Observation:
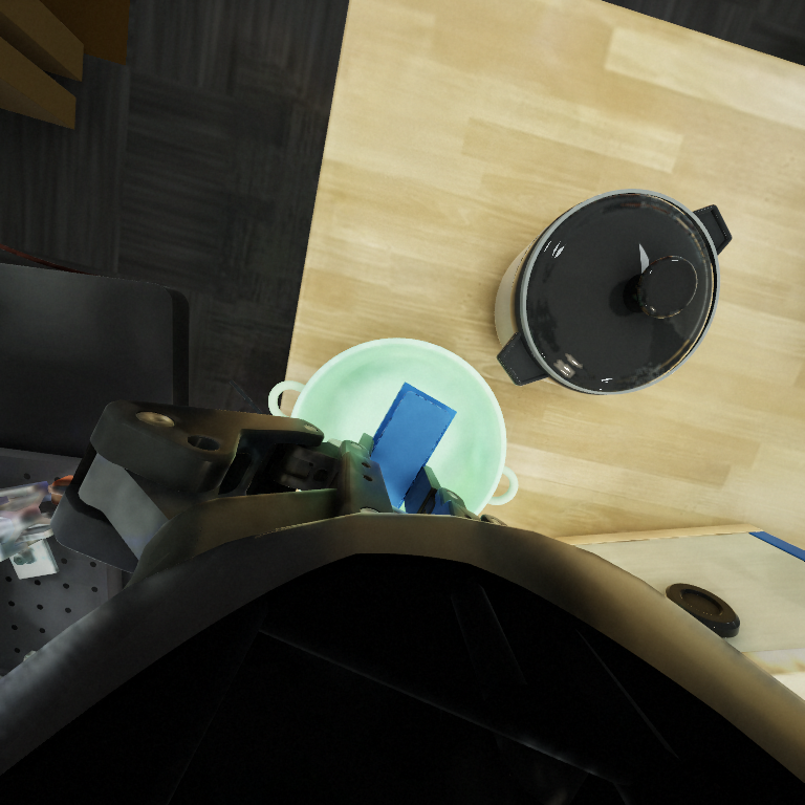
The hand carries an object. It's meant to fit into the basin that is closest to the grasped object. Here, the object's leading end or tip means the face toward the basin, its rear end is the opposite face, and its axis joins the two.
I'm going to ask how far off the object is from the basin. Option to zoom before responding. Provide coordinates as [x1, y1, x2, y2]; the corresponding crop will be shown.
[180, 230, 590, 640]
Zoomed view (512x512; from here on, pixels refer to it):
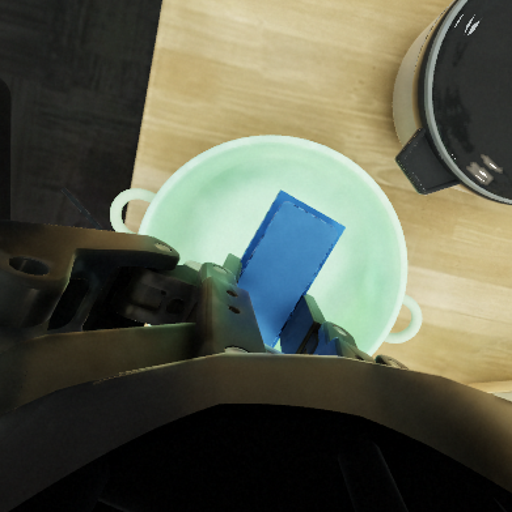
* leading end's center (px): (258, 297)
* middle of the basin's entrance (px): (271, 275)
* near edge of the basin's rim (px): (278, 142)
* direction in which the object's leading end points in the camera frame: [-0.04, -0.11, 0.99]
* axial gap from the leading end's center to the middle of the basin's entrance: 35.9 mm
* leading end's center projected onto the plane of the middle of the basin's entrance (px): (260, 271)
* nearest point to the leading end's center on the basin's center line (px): (270, 301)
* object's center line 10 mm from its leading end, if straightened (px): (257, 306)

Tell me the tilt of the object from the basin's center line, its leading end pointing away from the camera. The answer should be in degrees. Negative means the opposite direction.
3
